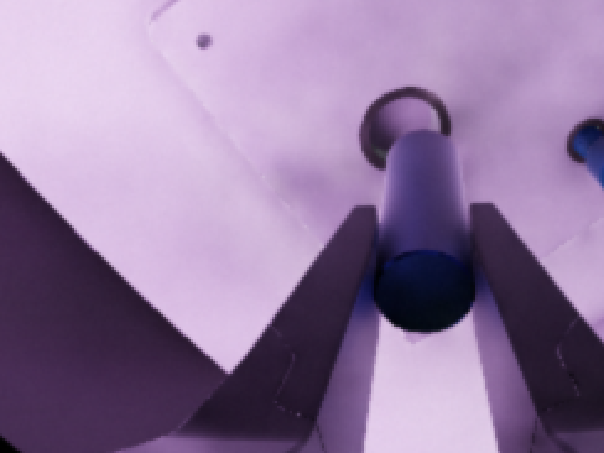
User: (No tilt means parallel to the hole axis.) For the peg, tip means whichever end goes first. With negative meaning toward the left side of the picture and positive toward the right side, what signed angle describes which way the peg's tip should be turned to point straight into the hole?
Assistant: -15°
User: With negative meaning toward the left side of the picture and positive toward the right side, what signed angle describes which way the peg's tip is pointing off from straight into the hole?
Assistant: +15°
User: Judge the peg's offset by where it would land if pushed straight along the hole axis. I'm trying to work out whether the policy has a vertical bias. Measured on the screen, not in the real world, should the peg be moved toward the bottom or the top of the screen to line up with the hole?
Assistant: Top
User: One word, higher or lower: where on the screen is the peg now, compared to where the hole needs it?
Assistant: lower
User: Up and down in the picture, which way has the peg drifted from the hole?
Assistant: Down
